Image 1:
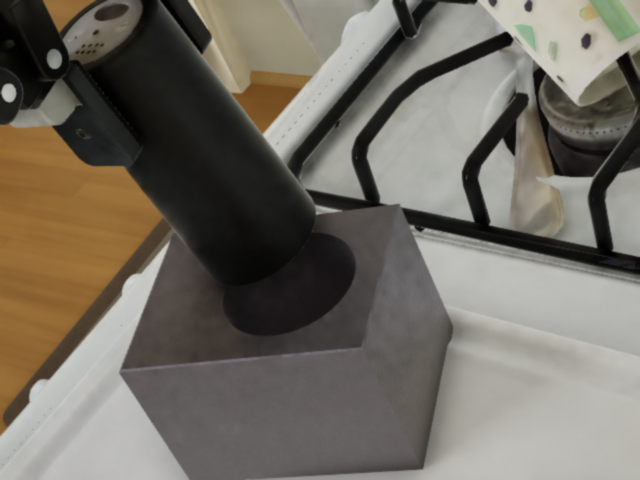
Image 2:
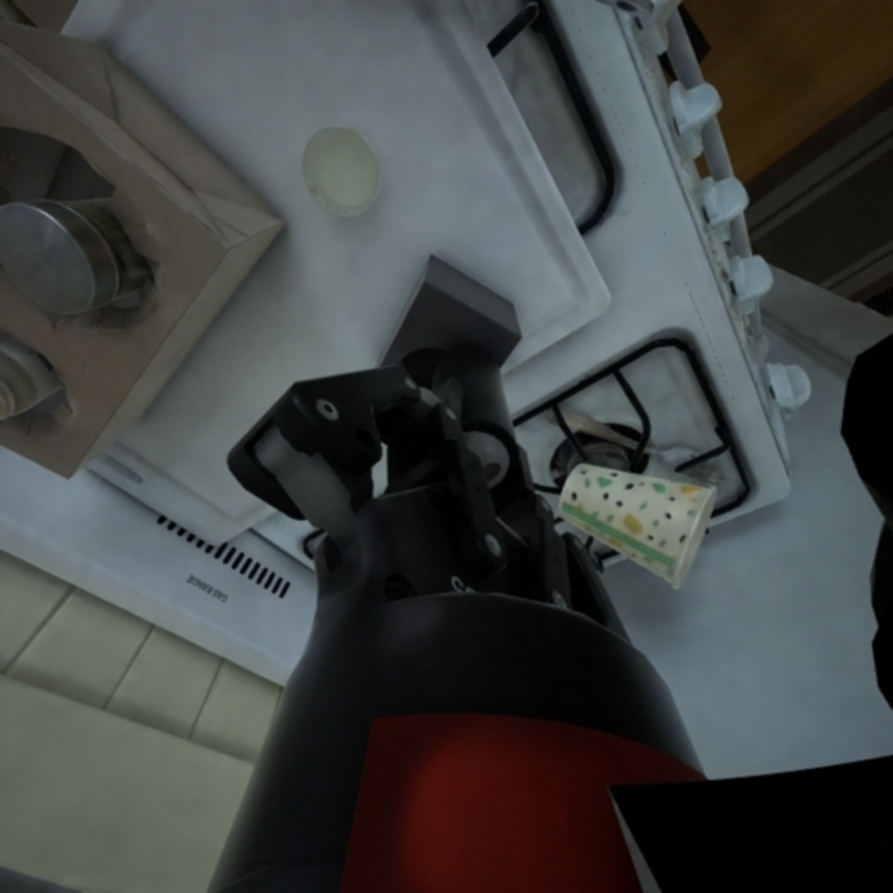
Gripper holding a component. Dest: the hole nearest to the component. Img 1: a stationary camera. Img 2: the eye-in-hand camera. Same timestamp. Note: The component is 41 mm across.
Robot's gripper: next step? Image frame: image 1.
Tilt the component's tail end 8° right, pivoting on its leading end. Shift the component 22.2 mm toward the camera. Then slide it straight in.
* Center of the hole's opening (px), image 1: [288, 282]
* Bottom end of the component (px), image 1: [260, 236]
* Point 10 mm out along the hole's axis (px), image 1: [276, 260]
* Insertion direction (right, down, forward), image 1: [0.35, 0.71, 0.62]
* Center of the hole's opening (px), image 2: [430, 382]
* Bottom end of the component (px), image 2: [467, 383]
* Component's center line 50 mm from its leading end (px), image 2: [468, 419]
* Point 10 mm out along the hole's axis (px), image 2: [429, 390]
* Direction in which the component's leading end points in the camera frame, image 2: [0.03, -0.48, 0.88]
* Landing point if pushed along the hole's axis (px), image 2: [467, 380]
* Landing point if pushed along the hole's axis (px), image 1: [265, 246]
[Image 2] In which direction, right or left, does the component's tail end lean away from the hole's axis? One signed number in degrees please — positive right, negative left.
0
